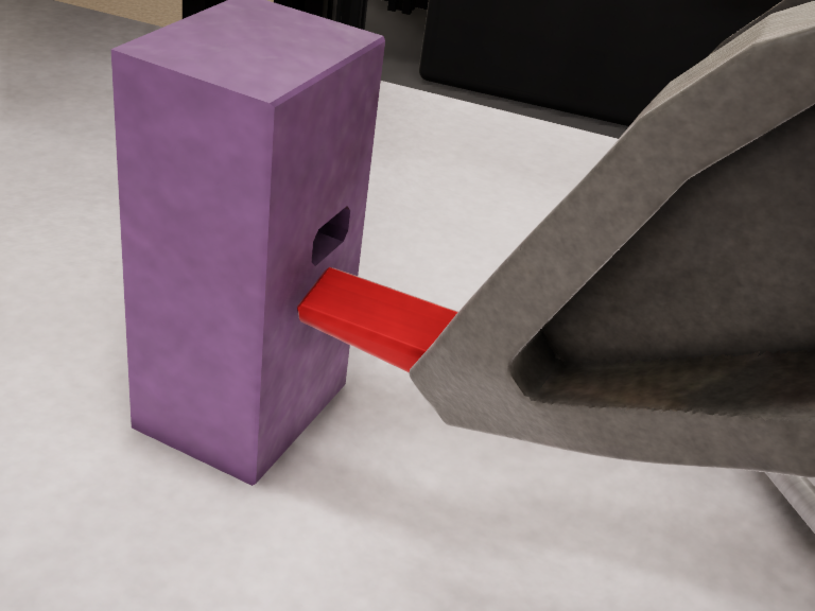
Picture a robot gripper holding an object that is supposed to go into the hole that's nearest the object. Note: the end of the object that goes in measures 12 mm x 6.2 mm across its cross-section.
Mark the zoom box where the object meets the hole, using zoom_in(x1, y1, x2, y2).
zoom_in(190, 130, 450, 390)
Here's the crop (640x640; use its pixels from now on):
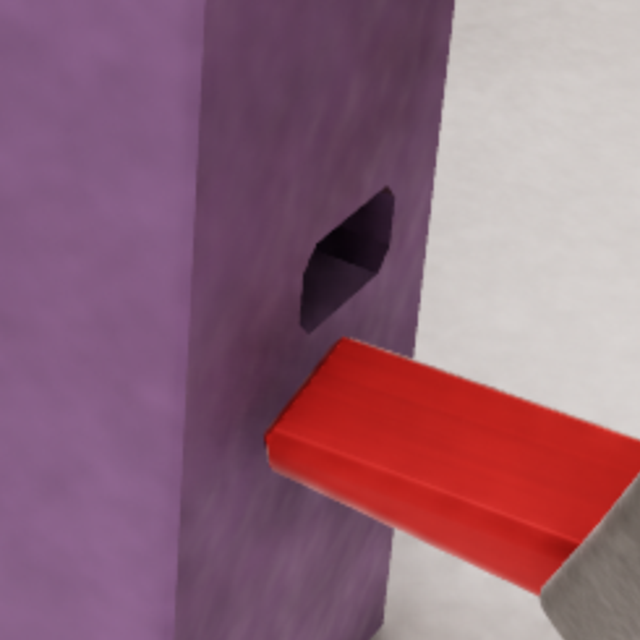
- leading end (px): (298, 396)
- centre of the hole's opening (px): (348, 259)
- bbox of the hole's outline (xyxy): [299, 189, 395, 331]
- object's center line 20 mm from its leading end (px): (543, 498)
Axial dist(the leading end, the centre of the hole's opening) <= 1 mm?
no
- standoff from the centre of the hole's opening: 3.1 mm
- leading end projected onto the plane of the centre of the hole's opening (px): (261, 382)
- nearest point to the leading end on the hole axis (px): (383, 272)
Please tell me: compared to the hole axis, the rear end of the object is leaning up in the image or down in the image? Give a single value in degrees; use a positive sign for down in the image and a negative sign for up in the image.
1
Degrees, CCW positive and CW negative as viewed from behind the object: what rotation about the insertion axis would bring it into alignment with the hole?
-17°
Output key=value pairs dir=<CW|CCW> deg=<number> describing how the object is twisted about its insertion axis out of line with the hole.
dir=CCW deg=17
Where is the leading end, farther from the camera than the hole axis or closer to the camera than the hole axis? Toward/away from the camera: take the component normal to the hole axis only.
closer
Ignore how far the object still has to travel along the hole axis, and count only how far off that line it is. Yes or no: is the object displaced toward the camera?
Yes
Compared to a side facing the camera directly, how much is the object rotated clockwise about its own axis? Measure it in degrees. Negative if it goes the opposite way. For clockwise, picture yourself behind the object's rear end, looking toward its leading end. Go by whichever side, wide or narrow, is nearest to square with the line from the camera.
34
